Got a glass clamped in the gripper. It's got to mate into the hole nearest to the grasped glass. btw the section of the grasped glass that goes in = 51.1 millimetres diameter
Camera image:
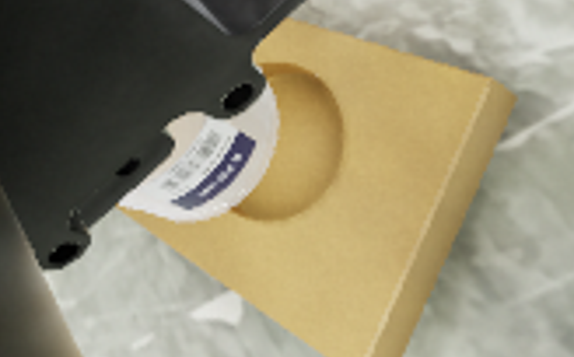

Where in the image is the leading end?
(197,135)

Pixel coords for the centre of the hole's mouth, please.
(265,139)

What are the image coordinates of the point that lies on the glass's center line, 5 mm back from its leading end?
(187,128)

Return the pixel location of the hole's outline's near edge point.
(339,167)

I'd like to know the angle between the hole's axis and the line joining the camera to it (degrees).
33°

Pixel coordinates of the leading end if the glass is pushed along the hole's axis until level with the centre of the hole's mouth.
(288,169)

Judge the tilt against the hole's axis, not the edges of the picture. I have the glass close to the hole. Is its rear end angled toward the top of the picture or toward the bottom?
Top

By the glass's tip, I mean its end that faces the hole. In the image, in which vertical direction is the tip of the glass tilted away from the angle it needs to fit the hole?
Down

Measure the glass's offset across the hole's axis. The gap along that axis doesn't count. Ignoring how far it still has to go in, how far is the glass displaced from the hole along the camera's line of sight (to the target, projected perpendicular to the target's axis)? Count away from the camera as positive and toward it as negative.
-11.3 mm

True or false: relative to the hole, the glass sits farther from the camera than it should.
False
